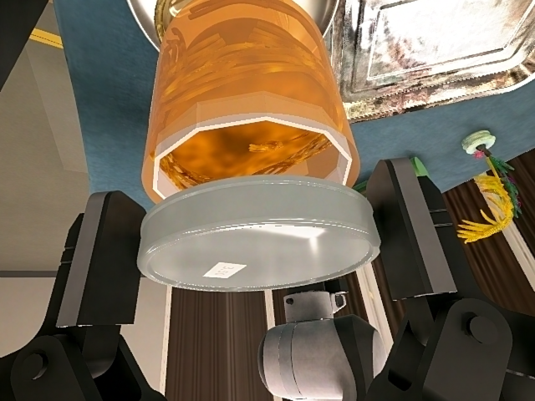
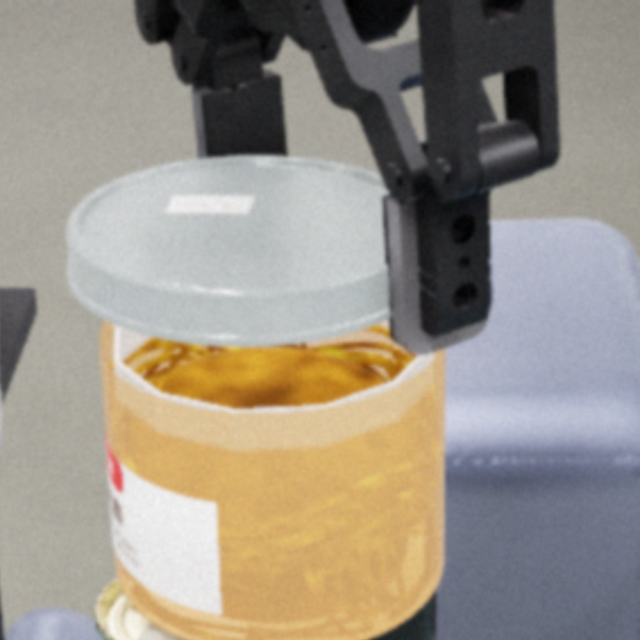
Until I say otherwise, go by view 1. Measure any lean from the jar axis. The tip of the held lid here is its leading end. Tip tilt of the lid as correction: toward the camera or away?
As correction, the tip should be tilted 2° toward the camera.

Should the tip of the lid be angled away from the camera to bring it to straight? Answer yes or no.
no

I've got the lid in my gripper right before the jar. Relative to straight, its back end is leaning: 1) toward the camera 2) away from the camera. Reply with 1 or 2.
1

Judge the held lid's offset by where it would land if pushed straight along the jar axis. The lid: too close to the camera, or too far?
Too far

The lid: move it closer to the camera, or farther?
Closer

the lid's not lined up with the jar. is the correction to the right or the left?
to the left
